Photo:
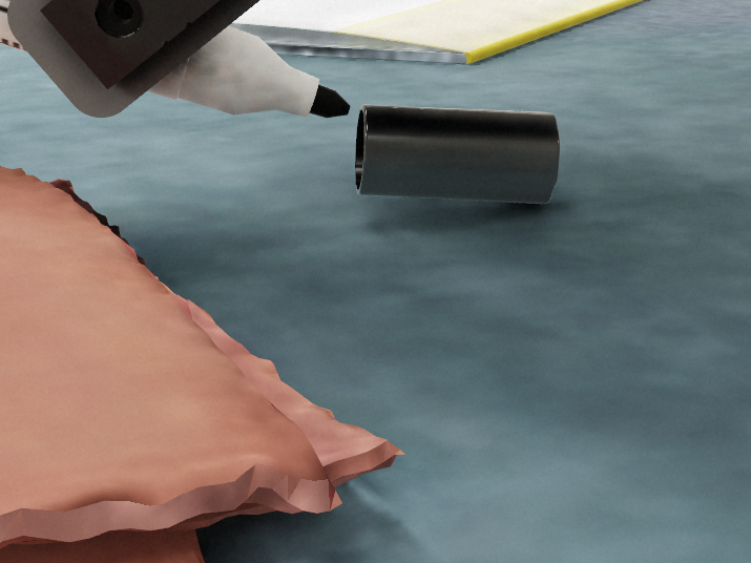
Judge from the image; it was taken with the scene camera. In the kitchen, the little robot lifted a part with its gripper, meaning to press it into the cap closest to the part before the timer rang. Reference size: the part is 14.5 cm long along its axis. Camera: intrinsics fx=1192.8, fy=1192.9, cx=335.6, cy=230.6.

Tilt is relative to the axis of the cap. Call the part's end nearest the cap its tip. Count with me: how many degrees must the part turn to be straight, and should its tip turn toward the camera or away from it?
2.2 degrees, toward the camera.

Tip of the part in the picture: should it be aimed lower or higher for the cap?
higher

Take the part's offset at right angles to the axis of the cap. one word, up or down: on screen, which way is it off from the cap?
up

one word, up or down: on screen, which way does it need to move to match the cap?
down

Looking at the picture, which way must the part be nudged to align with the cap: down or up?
Down

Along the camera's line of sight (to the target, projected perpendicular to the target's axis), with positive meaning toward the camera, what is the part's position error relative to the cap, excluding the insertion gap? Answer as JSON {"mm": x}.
{"mm": 4.5}

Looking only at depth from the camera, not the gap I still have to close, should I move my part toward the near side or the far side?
Toward the far side.

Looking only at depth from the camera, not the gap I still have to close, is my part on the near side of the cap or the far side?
It's on the near side.
